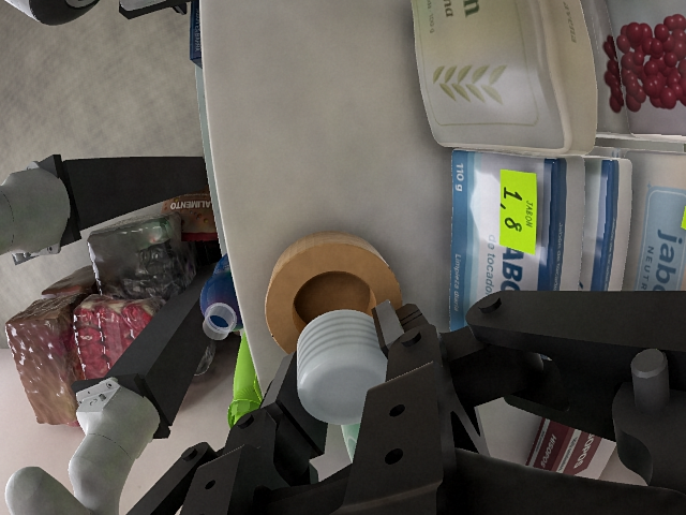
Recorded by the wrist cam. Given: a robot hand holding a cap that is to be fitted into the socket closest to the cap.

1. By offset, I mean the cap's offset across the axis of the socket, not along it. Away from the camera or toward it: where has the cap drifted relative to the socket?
Away from it

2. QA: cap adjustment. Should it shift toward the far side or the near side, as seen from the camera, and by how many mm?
Near side, 7.0 mm

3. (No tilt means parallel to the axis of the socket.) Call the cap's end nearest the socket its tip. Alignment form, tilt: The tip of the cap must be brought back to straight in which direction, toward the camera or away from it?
The tip must be brought back 4.9° away from the camera.

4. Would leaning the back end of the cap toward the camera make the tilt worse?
No

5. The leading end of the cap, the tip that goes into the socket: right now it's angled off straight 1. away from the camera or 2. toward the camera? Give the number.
2
